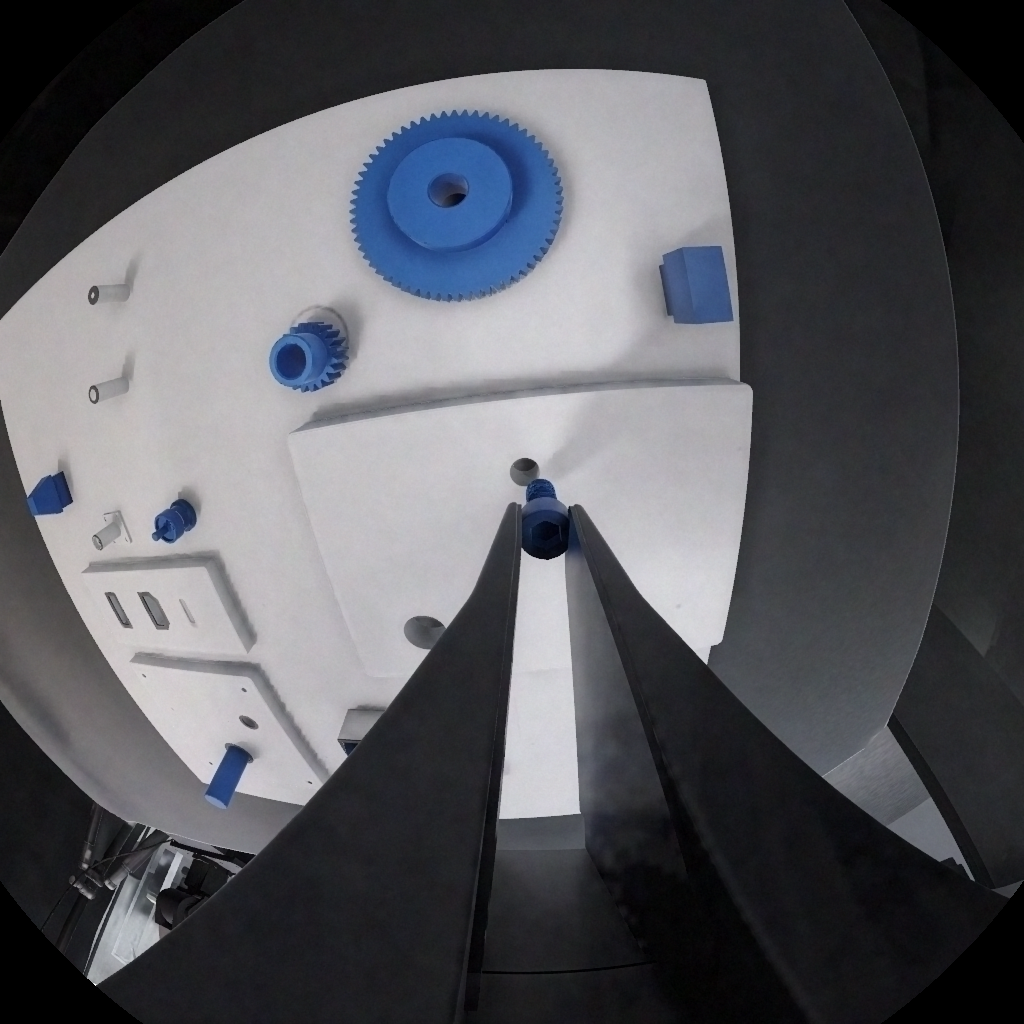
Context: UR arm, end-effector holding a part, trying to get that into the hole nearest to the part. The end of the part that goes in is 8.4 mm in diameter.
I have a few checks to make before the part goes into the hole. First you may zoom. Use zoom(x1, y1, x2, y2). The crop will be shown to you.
zoom(480, 430, 590, 540)
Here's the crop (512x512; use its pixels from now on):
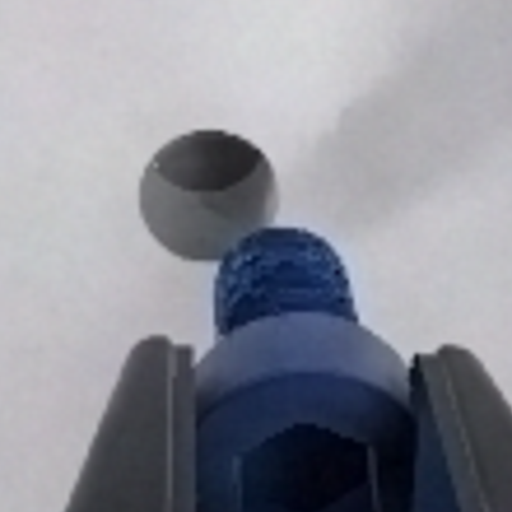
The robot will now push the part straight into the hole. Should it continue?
Not yet. Move the part 3.9 mm left and 3.1 mm towards the camera. Then push it straight in.
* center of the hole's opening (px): (209, 197)
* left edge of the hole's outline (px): (140, 205)
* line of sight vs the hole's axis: 19°
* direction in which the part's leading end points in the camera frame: [0.02, -0.40, 0.92]
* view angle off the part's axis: 21°
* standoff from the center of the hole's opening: 9.0 mm
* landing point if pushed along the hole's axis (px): (273, 235)
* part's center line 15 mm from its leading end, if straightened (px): (296, 389)
